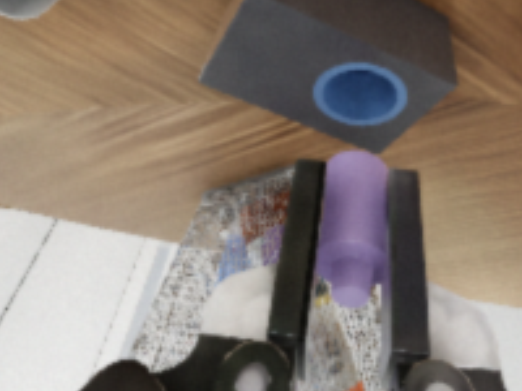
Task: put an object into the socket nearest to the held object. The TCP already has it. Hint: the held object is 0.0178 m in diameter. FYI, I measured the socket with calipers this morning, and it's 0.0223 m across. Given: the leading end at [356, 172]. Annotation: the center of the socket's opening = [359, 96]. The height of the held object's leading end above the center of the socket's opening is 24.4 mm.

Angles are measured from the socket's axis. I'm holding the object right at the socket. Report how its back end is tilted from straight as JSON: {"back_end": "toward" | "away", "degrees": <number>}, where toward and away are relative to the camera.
{"back_end": "toward", "degrees": 9}
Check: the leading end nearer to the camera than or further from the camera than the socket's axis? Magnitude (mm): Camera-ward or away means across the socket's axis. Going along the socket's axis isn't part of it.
2.0 mm further
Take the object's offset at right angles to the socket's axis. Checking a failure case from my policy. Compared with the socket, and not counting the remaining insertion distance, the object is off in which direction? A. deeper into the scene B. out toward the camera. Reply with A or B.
A
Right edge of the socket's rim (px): [397, 98]
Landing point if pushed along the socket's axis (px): [359, 100]
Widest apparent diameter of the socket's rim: 75 px
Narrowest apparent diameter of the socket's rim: 50 px
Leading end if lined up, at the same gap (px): [356, 168]
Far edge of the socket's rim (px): [358, 119]
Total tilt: 9 deg
